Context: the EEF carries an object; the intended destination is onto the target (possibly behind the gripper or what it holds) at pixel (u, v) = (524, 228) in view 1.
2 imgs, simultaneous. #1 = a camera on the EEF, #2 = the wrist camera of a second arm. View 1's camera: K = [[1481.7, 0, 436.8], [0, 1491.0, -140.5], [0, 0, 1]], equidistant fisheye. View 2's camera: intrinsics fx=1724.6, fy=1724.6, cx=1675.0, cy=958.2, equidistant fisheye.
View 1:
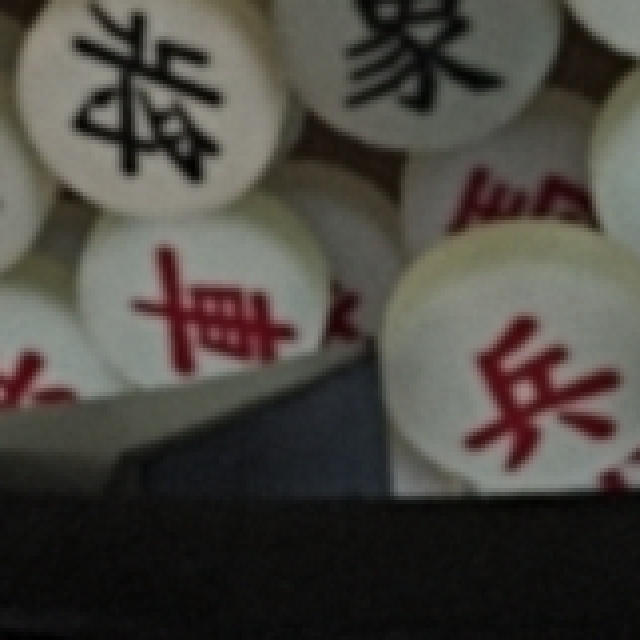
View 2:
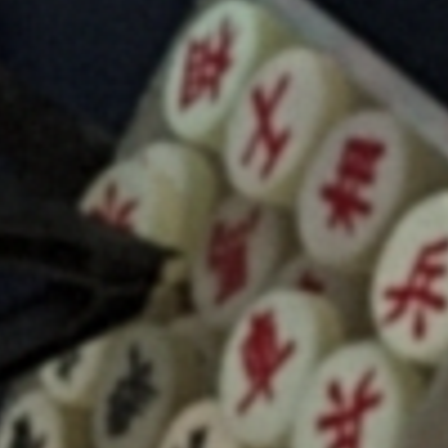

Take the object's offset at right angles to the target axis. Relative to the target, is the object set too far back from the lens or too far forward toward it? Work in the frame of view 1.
Too far forward toward the lens, 2.7 mm.
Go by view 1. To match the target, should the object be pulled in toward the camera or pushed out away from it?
Pushed out
